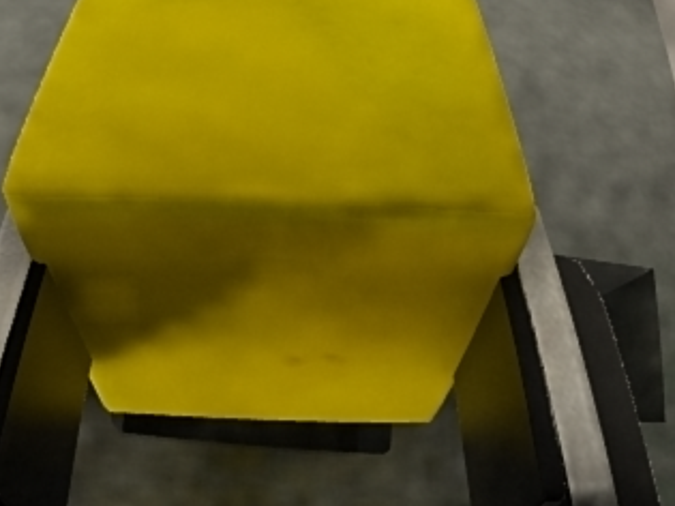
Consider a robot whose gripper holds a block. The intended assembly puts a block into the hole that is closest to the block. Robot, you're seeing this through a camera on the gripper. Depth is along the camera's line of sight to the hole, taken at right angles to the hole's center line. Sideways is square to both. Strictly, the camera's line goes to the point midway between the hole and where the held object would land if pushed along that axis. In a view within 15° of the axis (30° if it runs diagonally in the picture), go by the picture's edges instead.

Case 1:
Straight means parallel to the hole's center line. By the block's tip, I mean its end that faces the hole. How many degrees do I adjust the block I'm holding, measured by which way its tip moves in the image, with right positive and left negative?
-13°

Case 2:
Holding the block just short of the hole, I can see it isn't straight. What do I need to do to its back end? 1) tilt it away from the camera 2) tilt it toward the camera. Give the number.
2

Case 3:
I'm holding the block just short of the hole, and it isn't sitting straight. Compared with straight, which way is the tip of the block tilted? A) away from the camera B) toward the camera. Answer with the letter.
B
